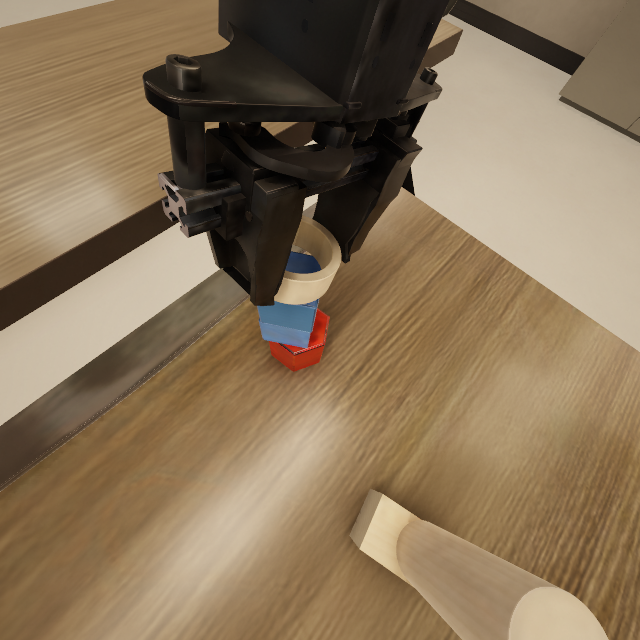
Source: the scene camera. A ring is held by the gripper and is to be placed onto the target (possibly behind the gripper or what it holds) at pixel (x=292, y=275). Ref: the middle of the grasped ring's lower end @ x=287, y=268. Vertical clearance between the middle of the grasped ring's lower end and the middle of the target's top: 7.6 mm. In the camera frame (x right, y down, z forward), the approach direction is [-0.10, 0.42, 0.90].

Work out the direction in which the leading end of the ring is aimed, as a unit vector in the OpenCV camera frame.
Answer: [-0.29, 0.54, 0.79]
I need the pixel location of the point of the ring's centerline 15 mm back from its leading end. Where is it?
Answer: x=295, y=243
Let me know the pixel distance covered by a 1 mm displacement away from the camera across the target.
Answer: 1.8
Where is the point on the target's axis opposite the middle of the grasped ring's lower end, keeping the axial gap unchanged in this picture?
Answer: x=292, y=266
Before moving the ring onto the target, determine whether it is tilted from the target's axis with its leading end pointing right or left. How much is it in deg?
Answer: Left, 12°
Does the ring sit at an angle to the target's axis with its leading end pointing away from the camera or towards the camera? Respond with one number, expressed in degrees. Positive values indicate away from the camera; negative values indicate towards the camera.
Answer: -9
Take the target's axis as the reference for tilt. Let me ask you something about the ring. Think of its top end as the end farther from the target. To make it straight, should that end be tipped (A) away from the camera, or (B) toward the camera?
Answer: B
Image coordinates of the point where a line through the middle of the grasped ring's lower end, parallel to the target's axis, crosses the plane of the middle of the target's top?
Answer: x=287, y=277
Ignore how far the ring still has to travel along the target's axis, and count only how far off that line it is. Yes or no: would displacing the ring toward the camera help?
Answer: No
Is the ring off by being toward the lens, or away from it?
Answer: Toward the lens, 1.3 mm.
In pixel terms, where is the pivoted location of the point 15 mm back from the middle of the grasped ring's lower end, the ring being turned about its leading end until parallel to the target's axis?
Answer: x=287, y=247
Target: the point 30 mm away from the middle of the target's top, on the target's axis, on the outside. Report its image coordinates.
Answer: x=292, y=232
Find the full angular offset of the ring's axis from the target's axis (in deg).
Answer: 15°
